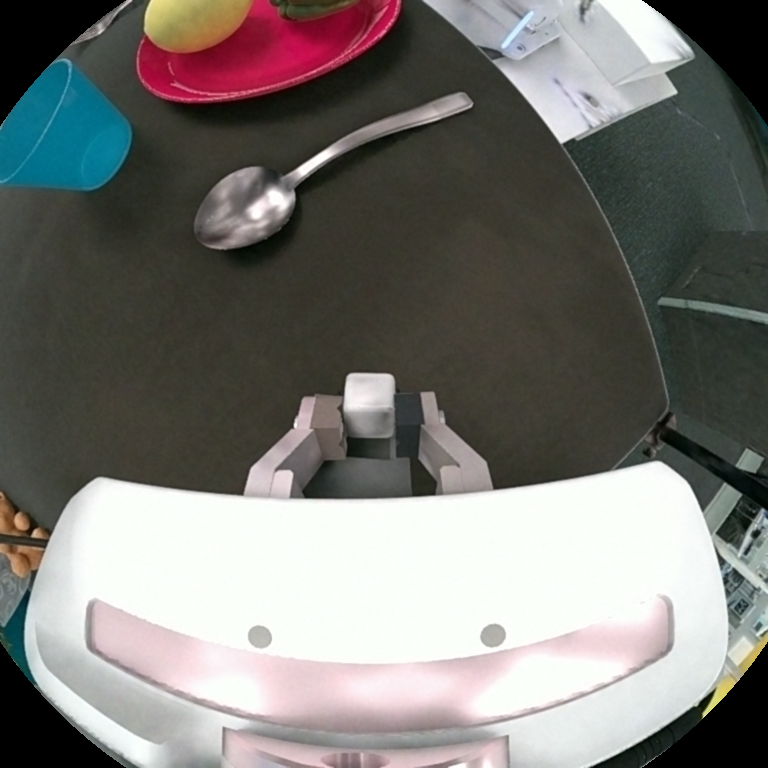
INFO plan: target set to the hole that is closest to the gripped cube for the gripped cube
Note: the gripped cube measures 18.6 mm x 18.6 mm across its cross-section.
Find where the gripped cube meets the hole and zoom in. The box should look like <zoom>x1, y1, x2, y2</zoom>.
<zoom>330, 360, 440, 470</zoom>
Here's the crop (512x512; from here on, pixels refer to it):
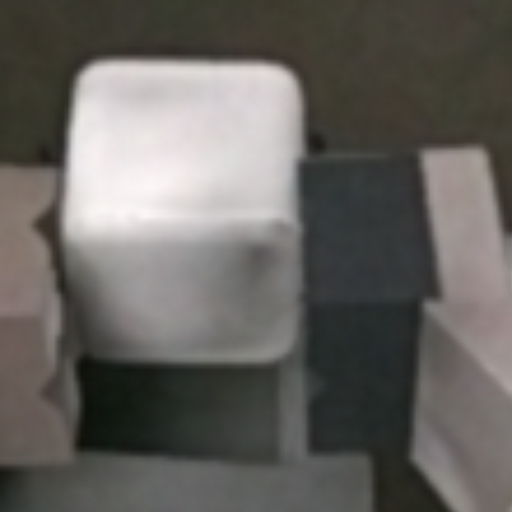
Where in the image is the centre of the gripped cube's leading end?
(185, 283)
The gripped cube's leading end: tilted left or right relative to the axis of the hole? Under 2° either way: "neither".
right
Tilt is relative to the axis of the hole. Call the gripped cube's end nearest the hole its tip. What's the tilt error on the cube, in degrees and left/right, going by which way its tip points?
8° right
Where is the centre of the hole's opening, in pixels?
(173, 344)
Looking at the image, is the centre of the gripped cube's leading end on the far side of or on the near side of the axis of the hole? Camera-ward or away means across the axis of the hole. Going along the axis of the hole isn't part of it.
far side
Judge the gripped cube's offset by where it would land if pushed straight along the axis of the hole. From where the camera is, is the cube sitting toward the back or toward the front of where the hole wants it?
back
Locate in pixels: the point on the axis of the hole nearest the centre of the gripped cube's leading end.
(184, 298)
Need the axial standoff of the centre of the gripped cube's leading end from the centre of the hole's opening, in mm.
7.3 mm
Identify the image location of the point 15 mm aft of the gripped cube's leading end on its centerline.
(186, 165)
